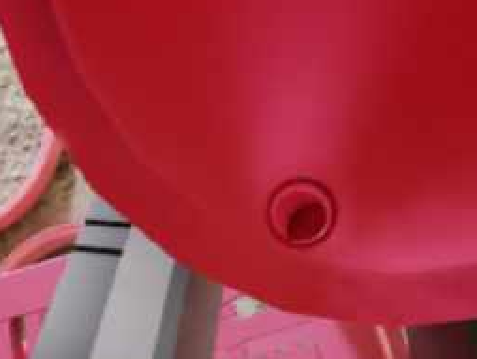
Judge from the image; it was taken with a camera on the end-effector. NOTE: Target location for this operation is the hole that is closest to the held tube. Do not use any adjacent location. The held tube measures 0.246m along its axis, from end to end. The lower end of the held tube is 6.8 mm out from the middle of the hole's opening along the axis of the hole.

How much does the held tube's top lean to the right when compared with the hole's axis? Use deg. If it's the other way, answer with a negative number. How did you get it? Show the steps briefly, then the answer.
Lower end at [300, 217]
50 mm back along its center line: [303, 207]
If it were straight, that would be at [257, 162]
The difference has a component of 43.0 px to the right
At about 3.72 px/mm, that's 43.0 / 3.72 = 11.6 mm
Its top leans asin(11.6 / 50) = 13° that way, so its lower end points to the left
=> 13
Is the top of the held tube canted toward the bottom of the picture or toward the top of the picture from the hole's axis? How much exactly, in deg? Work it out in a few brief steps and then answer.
Lower end at [300, 217]
50 mm back along its center line: [303, 207]
If it were straight, that would be at [257, 162]
The difference has a component of 44.4 px toward the bottom of the picture
At about 3.6 px/mm, that's 44.4 / 3.6 = 12.3 mm
Its top leans asin(12.3 / 50) = 14° that way, so its lower end points toward the top of the picture
=> down, 14°
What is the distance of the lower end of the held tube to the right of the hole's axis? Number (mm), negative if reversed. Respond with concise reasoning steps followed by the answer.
Lower end at [300, 217], hole at [301, 211]
Gap along the axis ≈ 6.8 mm
Pushed straight in, it lands at [304, 222]
Its miss has a component of 3.0 px to the right
Scale that way ≈ 2.8 px/mm
Offset = 3.0 / 2.8 = 1.1 mm
=> 1.1
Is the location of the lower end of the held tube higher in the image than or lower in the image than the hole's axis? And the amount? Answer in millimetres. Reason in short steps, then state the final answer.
Lower end at [300, 217], hole at [301, 211]
Gap along the axis ≈ 6.8 mm
Pushed straight in, it lands at [304, 222]
Its miss has a component of 10.8 px toward the bottom of the picture
Scale that way ≈ 2.73 px/mm
Offset = 10.8 / 2.73 = 4.0 mm
=> lower, 4.0 mm
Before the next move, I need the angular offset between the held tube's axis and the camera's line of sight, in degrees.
3°
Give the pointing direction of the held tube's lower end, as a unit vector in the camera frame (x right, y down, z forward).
[-0.01, 0.23, 0.97]
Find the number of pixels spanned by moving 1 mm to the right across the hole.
2.8
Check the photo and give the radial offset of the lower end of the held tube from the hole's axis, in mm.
4.1 mm
